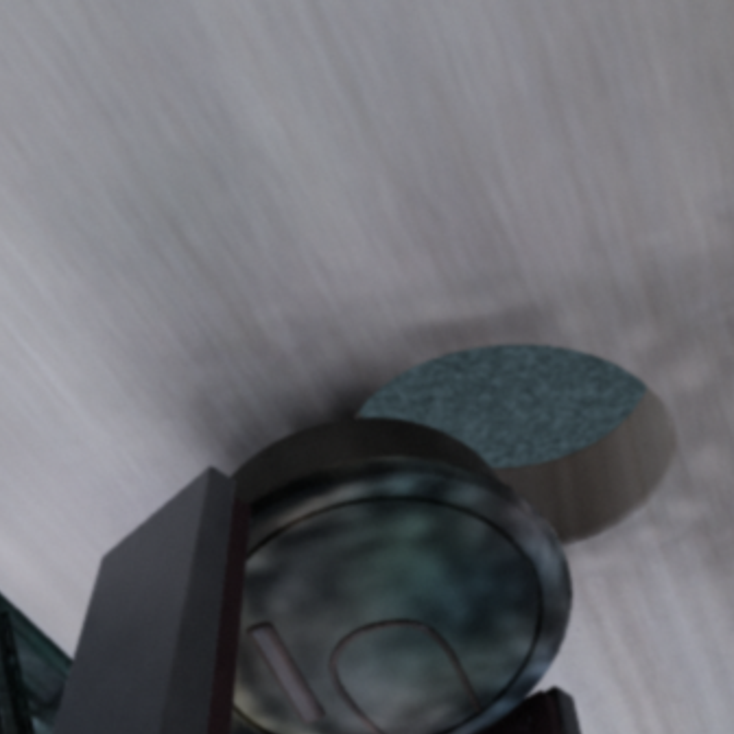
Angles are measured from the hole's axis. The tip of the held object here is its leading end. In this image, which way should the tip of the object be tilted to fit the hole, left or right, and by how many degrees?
Right, 8.9 degrees

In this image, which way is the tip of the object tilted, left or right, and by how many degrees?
Left, 8.9 degrees

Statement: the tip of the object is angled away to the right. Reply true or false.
false

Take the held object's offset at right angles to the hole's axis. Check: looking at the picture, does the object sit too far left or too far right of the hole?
Too far left

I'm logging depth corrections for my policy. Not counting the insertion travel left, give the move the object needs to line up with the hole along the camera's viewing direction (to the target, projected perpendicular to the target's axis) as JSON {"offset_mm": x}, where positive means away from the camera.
{"offset_mm": -4.5}

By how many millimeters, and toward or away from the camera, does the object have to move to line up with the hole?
4.5 mm toward the camera.

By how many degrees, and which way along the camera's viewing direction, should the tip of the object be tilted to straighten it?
14.7° toward the camera
